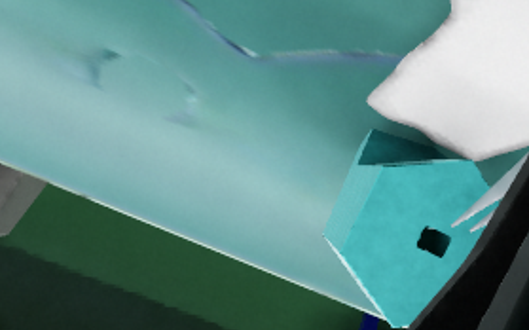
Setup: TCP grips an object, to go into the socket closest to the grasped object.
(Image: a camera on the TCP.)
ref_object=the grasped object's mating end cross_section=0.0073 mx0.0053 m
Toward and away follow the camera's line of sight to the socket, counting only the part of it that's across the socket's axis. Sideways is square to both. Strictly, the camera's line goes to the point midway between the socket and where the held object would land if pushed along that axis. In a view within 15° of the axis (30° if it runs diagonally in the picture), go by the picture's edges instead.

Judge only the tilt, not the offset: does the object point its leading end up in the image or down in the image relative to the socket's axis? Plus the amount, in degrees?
26.2° down
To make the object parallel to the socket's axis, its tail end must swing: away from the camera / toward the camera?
Toward
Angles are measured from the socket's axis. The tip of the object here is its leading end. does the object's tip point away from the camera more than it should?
no
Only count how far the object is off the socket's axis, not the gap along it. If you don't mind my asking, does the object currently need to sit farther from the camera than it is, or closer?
closer
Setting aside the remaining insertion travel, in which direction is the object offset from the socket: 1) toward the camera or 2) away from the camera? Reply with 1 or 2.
2
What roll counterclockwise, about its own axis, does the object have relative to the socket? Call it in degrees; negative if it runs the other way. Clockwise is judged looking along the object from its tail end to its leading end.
10.3
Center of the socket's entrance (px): [434, 241]
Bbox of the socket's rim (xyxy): [414, 224, 452, 258]
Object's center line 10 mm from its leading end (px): [479, 215]
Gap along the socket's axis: 3 mm
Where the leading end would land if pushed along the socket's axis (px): [458, 227]
